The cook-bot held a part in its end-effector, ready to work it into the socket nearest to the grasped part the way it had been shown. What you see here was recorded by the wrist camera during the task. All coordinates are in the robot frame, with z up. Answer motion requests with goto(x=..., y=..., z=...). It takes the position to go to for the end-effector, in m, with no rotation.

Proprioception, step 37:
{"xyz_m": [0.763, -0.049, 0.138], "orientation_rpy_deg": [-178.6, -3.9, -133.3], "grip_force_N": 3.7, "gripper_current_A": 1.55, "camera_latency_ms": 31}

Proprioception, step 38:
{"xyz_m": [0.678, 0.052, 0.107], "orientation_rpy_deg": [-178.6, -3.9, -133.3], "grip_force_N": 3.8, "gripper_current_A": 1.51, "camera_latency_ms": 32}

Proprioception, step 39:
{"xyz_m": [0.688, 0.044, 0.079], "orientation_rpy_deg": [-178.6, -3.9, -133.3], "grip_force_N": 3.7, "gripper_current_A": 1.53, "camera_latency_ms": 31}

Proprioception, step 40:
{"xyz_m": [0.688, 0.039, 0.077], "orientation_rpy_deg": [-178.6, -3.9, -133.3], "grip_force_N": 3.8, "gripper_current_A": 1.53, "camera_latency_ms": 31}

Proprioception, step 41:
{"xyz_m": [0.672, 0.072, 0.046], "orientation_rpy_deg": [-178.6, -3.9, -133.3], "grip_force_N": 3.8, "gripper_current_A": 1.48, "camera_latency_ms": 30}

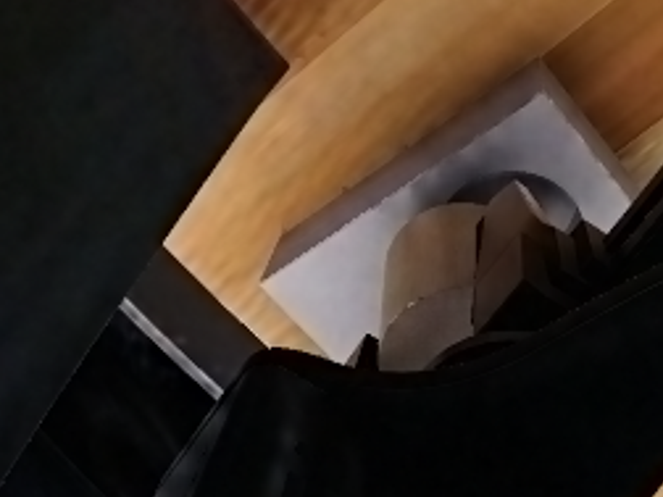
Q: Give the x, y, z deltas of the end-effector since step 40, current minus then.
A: [-0.016, 0.033, -0.031]

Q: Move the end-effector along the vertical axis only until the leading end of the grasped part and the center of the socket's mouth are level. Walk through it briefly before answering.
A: Now at [0.672, 0.072, 0.046]
Move by [0.000, 0.000, -0.010]
x: 0.672 + 0.000 = 0.672
y: 0.072 + 0.000 = 0.072
z: 0.046 - 0.010 = 0.036
Answer: goto(x=0.672, y=0.072, z=0.036)

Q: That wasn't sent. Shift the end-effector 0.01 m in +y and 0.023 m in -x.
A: goto(x=0.649, y=0.082, z=0.046)
